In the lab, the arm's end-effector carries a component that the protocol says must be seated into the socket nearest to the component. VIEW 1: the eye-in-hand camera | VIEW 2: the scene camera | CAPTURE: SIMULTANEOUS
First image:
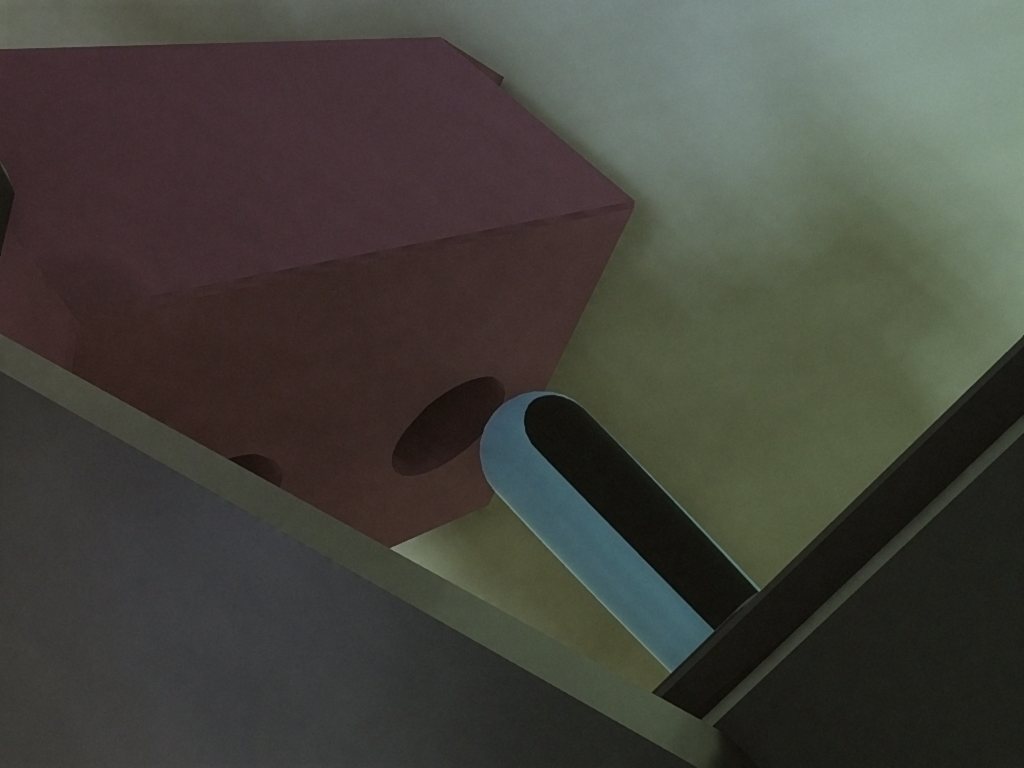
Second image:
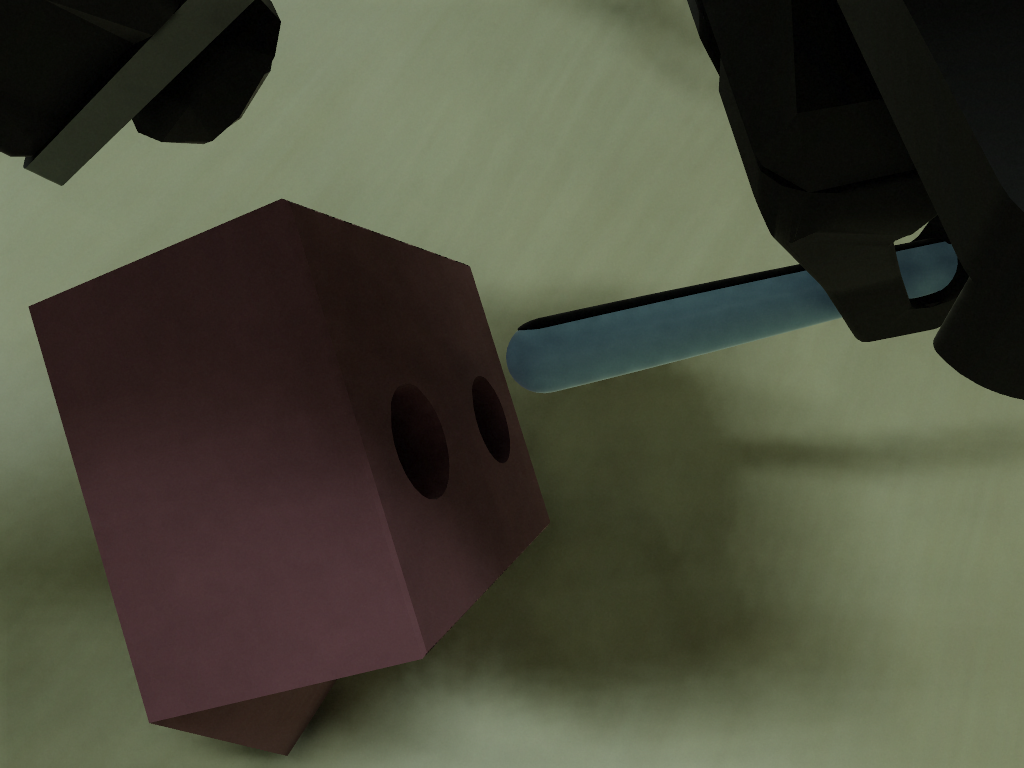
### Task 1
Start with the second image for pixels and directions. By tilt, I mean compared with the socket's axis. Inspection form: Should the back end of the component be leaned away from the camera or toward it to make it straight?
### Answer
The back end should be leaned 5.6° toward the camera.
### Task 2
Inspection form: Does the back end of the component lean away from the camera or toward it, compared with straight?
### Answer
The back end leans 5.6° away from the camera.
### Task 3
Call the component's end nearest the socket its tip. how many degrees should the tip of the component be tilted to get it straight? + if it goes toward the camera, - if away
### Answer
-5.6°
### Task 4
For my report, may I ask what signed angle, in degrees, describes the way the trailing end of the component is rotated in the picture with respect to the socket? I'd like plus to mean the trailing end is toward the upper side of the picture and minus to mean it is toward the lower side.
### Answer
-6.1°
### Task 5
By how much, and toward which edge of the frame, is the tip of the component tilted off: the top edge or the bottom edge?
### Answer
6.1° toward the top edge
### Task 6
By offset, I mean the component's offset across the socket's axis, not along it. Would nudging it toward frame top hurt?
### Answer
Yes
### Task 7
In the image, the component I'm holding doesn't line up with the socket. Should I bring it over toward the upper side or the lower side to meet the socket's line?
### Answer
lower
